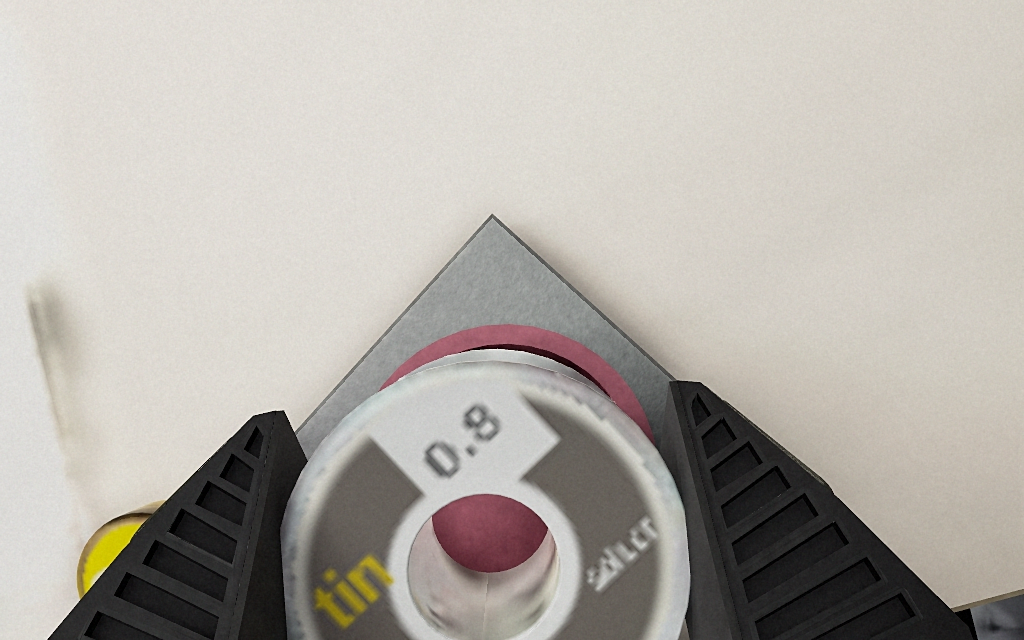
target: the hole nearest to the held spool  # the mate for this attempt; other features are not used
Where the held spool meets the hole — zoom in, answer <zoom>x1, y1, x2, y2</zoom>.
<zoom>160, 70, 730, 640</zoom>
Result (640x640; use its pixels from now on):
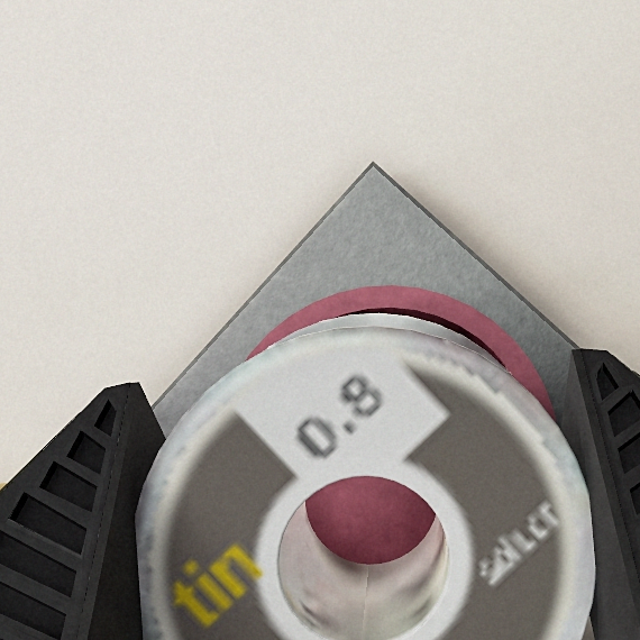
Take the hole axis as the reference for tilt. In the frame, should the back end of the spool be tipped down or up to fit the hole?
up
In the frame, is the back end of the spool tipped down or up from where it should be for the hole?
down
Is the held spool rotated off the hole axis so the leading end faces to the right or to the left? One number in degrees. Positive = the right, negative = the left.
-4
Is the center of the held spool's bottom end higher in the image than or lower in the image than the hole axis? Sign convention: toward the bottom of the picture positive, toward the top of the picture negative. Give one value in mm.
0.0
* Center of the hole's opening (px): (384, 460)
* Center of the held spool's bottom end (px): (371, 496)
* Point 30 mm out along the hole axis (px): (372, 496)
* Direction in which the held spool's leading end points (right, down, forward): [-0.01, -0.01, 1.00]
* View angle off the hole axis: 11°
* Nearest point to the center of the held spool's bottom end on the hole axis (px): (373, 496)
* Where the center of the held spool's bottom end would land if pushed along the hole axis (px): (383, 459)
